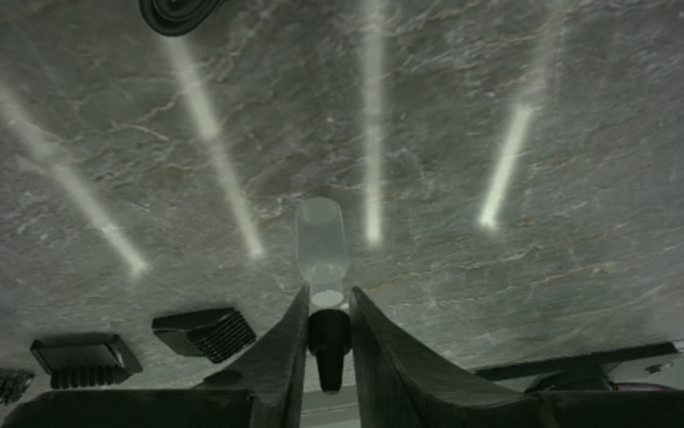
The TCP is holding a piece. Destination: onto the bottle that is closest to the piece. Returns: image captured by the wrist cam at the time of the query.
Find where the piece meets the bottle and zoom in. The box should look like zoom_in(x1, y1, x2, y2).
zoom_in(250, 280, 390, 420)
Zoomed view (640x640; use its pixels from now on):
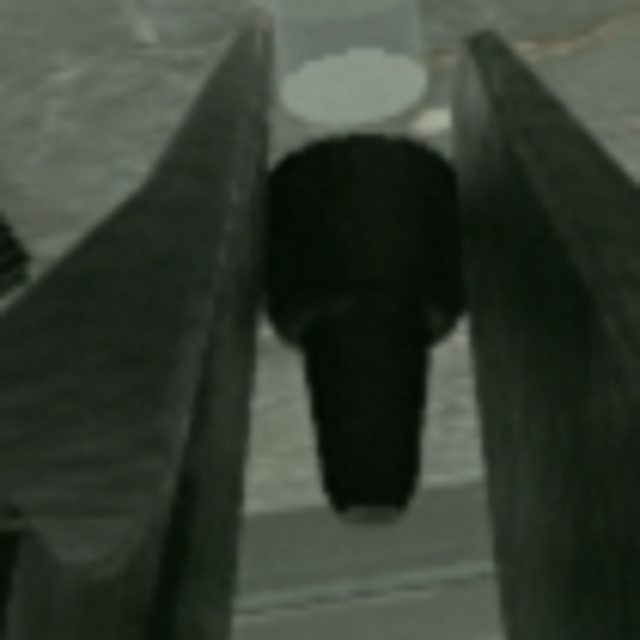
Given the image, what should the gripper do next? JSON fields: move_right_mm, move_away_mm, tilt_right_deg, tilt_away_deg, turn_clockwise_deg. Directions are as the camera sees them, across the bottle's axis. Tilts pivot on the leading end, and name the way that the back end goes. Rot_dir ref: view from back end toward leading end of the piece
{"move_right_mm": 0.1, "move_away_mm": -4.7, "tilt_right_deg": 4, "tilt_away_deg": 1, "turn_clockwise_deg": 0}
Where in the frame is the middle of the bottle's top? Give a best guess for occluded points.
[353, 88]
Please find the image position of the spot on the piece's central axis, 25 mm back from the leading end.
[371, 509]
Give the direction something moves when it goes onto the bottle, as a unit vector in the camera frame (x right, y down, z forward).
[-0.12, -0.74, 0.66]
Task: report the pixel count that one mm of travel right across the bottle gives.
12.6
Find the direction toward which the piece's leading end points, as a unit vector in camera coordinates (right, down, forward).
[-0.05, -0.74, 0.68]
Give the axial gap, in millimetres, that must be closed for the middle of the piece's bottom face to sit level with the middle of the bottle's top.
5.4 mm
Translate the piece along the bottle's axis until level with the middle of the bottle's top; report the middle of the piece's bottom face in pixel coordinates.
[355, 117]
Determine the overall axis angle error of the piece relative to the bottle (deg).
4°
